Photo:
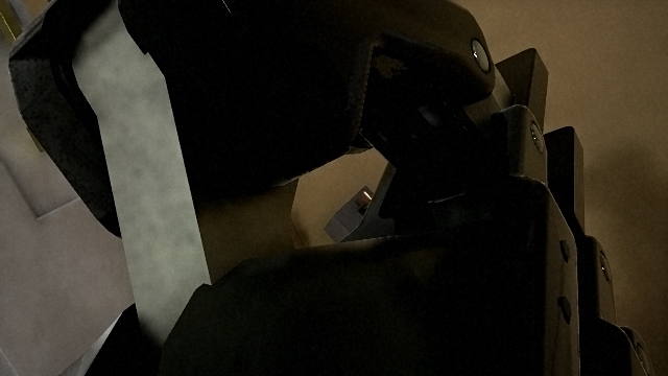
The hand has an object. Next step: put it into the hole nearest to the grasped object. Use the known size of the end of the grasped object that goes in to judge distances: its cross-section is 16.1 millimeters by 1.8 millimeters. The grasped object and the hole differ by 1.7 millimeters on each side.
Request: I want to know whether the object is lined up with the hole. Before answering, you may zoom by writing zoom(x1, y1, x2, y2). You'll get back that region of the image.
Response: zoom(310, 150, 420, 260)
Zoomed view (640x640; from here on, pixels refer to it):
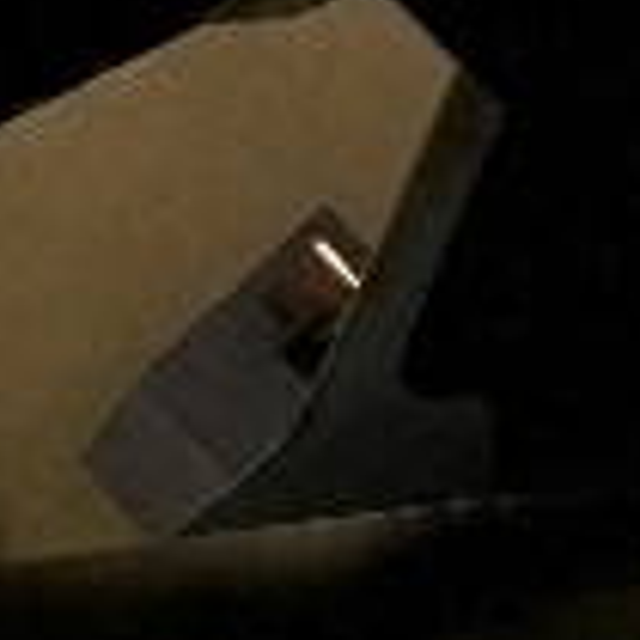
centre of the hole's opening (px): (369, 404)
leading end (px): (320, 360)
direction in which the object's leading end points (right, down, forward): [-0.12, 0.18, 0.98]
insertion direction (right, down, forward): [-0.12, 0.20, 0.97]
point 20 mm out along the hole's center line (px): (415, 369)

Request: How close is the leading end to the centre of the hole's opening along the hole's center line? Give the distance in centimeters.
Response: Can't tell exactly from nearly end-on: about 0 to 1.7 cm. A side view would settle it.
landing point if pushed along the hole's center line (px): (316, 363)

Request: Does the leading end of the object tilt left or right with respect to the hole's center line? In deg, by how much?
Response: Unclear from this view: probably between 22° left and 11° right. I'd look again from closer, or from another side.

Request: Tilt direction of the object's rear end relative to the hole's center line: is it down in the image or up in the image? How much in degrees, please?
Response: Can't tell exactly from this view: probably between 7° up and 26° down. A closer look or another angle would help.

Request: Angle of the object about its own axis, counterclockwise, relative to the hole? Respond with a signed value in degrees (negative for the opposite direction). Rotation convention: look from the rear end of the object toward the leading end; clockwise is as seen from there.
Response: 1

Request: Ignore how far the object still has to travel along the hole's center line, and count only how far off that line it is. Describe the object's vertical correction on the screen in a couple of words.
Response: Move it down

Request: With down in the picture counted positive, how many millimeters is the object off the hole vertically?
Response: -4 mm
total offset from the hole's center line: 0.6 cm
